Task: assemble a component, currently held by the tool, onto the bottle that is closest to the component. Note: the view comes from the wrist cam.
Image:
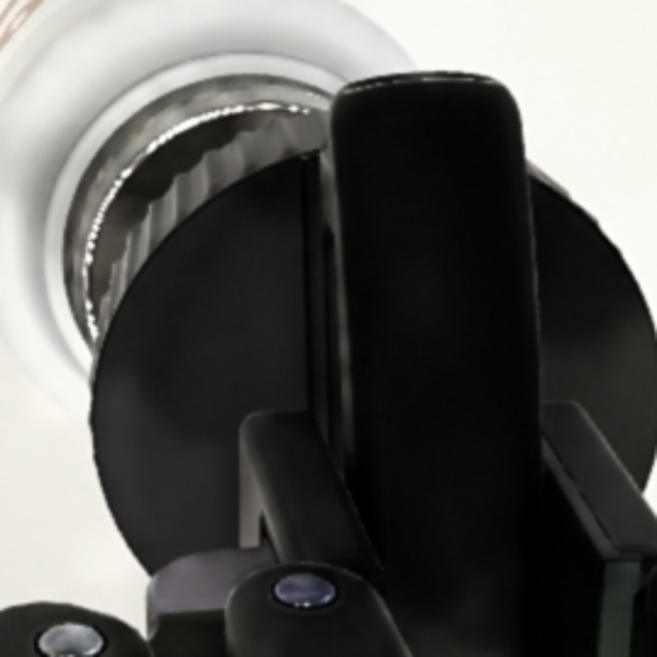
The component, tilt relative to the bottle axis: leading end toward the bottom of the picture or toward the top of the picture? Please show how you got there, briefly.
Leading end at (352, 355)
50 mm back along its center line: (419, 528)
If it were straight, that would be at (469, 507)
The difference has a component of 20.2 px toward the bottom of the picture
At about 9.03 px/mm, that's 20.2 / 9.03 = 2.2 mm
Its back end leans asin(2.2 / 50) = 3° that way, so its leading end points toward the top of the picture
Final answer: Up
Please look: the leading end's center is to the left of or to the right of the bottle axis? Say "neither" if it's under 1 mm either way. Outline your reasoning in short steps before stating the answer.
Leading end at (352, 355), bottle at (260, 278)
Gap along the axis ≈ 46.4 mm
Pushed straight on, it lands at (282, 264)
Its miss has a component of 22.0 px right
Scale that way ≈ 6.19 px/mm
Offset = 22.0 / 6.19 = 3.6 mm
Final answer: Right
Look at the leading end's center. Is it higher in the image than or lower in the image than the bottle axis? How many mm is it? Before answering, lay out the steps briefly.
Leading end at (352, 355), bottle at (260, 278)
Gap along the axis ≈ 46.4 mm
Pushed straight on, it lands at (282, 264)
Its miss has a component of 13.5 px toward the top of the picture
Scale that way ≈ 6.06 px/mm
Offset = 13.5 / 6.06 = 2.2 mm
Final answer: Higher, 2.2 mm
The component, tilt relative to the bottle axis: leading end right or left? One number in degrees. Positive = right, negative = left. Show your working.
Leading end at (352, 355)
50 mm back along its center line: (419, 528)
If it were straight, that would be at (469, 507)
The difference has a component of 48.0 px left
At about 9.49 px/mm, that's 48.0 / 9.49 = 5.1 mm
Its back end leans asin(5.1 / 50) = 6° that way, so its leading end points right
Final answer: 6
